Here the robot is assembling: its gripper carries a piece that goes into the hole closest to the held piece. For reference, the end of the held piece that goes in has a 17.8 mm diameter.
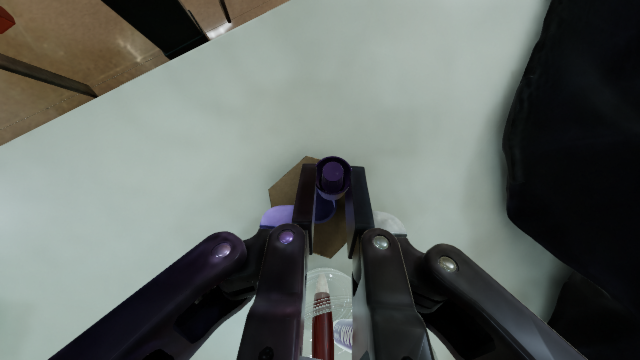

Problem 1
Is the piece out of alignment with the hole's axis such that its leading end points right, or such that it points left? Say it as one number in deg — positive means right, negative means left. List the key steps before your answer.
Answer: Leading end at (331, 186)
20 mm back along its center line: (332, 176)
If it were straight, that would be at (332, 177)
The difference has a component of 0.3 px right
At about 2.13 px/mm, that's 0.3 / 2.13 = 0.1 mm
Its tail end leans asin(0.1 / 20) = 0° that way
Answer: 0
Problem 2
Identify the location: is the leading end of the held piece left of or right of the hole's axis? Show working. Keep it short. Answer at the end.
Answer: Leading end at (331, 186), hole at (317, 203)
Gap along the axis ≈ 1.4 mm
Pushed straight in, it lands at (331, 187)
Its miss has a component of 14.3 px right
Scale that way ≈ 1.78 px/mm
Offset = 14.3 / 1.78 = 8.0 mm
Answer: right
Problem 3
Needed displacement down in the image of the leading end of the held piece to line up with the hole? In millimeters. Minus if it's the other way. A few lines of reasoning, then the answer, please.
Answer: Leading end at (331, 186), hole at (317, 203)
Gap along the axis ≈ 1.4 mm
Pushed straight in, it lands at (331, 187)
Its miss has a component of 16.3 px up in the image
Scale that way ≈ 1.76 px/mm
Offset = 16.3 / 1.76 = 9.3 mm
Answer: 9.3
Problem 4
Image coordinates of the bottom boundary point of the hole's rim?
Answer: (317, 221)
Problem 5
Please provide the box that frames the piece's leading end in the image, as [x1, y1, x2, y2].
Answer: [317, 173, 345, 200]
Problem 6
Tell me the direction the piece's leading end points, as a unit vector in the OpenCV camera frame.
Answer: [0.04, 0.27, 0.96]
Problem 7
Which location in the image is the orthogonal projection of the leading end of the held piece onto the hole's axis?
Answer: (317, 203)
